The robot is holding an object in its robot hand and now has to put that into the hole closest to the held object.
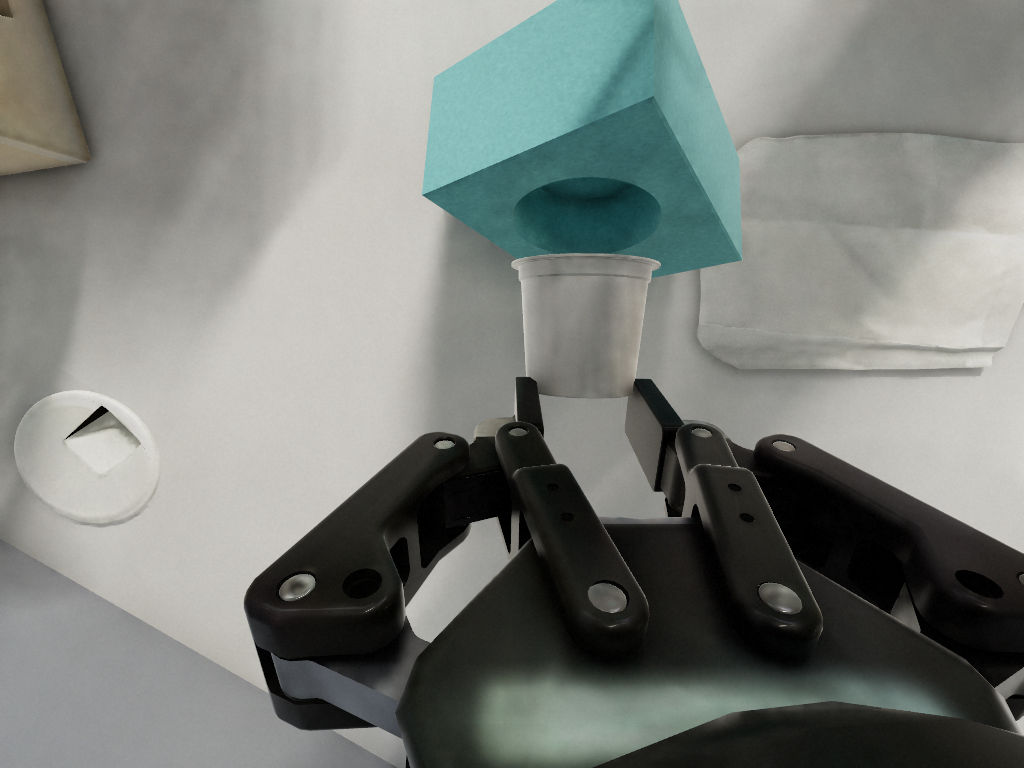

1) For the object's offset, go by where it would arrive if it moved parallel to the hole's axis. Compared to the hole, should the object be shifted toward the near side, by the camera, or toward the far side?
Toward the far side, 6.8 mm.
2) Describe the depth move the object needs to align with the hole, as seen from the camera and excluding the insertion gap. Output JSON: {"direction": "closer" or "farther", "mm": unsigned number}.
{"direction": "farther", "mm": 6.8}
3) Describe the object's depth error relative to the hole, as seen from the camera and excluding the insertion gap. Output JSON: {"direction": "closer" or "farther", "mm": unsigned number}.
{"direction": "closer", "mm": 6.8}
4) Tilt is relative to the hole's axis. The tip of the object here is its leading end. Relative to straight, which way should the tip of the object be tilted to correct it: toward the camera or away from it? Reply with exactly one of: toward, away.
away
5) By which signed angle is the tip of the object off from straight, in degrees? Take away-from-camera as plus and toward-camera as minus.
-17°
